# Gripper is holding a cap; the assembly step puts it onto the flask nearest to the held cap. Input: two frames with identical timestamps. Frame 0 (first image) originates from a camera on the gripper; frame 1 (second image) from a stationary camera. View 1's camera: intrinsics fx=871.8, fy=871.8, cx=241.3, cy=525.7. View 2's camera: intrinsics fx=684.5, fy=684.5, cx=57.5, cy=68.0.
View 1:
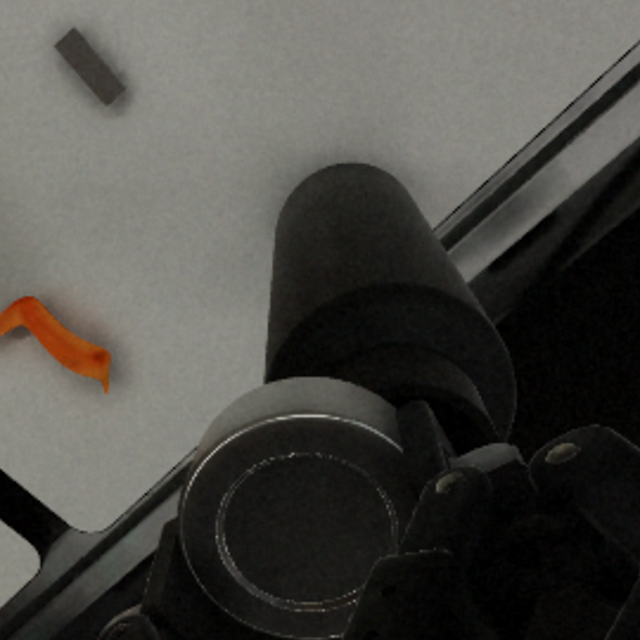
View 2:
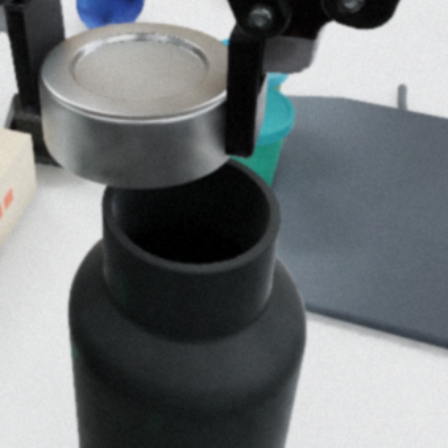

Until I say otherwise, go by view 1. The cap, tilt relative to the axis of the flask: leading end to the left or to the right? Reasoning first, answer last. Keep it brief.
Leading end at (309, 490)
20 mm back along its center line: (306, 532)
If it were straight, that would be at (311, 534)
The difference has a component of 4.4 px to the left
At about 4.66 px/mm, that's 4.4 / 4.66 = 0.9 mm
Its back end leans asin(0.9 / 20) = 3° that way, so its leading end points to the right
=> Right
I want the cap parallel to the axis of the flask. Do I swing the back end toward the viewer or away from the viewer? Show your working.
Leading end at (309, 490)
20 mm back along its center line: (306, 532)
If it were straight, that would be at (311, 534)
The difference has a component of 3.3 px toward the viewer
At about 3.99 px/mm, that's 3.3 / 3.99 = 0.8 mm
Its back end leans asin(0.8 / 20) = 2° that way, so its leading end points away from the viewer
=> Away
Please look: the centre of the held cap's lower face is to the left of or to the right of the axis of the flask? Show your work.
Leading end at (309, 490), flask at (404, 476)
Gap along the axis ≈ 11.1 mm
Pushed straight on, it lands at (309, 469)
Its miss has a component of 93.2 px to the left
Scale that way ≈ 4.11 px/mm
Offset = 93.2 / 4.11 = 22.7 mm
=> Left
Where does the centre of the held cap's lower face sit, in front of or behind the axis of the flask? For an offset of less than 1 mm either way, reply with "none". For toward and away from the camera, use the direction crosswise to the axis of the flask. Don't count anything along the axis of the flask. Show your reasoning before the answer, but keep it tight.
View 1: leading end at (309, 490), flask at (404, 476)
View 2: leading end at (139, 129), flask at (189, 203)
Let g be the gap along the axis, d the offset away from view 1's camera, and s the offset to the right in view 1
s ≈ -22.7 mm
In view 1 it looks -2.1 mm out along the axis: 0.47 g + 0.87 d + 0.1 s = -2.1
In view 2 it looks 20.1 mm out along the axis: 0.73 g - 0.57 d - 0.38 s = 20.1
Solving: g = 11.2 mm, d = -5.8 mm
=> In front
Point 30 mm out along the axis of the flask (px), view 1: (419, 540)
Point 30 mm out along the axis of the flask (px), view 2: (194, 116)
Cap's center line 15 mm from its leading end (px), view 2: (139, 85)
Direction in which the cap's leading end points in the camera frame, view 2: [0.07, 0.87, 0.48]
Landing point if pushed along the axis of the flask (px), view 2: (139, 158)
